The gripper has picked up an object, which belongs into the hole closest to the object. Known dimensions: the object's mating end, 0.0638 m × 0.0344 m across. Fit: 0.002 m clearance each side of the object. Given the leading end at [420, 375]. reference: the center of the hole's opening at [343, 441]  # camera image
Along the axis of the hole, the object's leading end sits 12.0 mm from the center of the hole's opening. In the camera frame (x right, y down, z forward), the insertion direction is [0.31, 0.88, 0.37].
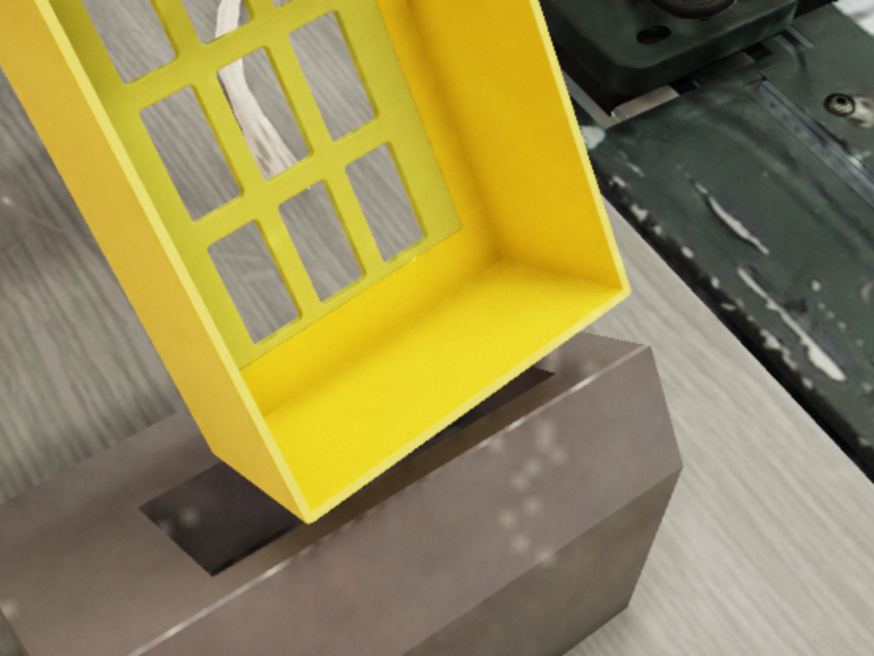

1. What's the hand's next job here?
Tilt the object's rear end 4 degrees right and 6 degrees farther from the camera, pivoting on its leading end. Shift the object 15.7 mm left and 14.4 mm farther from the camera. Then slide it straight in.
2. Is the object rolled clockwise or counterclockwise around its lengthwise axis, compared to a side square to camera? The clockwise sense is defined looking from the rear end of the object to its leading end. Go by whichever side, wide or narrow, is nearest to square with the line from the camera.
counterclockwise
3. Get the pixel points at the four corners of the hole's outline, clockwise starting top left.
[134, 508], [441, 340], [558, 372], [212, 576]
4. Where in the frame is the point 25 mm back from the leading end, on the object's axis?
[360, 237]
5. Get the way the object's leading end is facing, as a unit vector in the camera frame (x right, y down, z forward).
[0.35, 0.82, 0.46]
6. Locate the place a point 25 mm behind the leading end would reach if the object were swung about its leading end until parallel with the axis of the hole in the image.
[368, 229]
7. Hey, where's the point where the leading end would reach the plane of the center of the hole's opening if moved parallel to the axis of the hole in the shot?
[443, 440]
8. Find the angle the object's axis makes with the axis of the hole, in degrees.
7
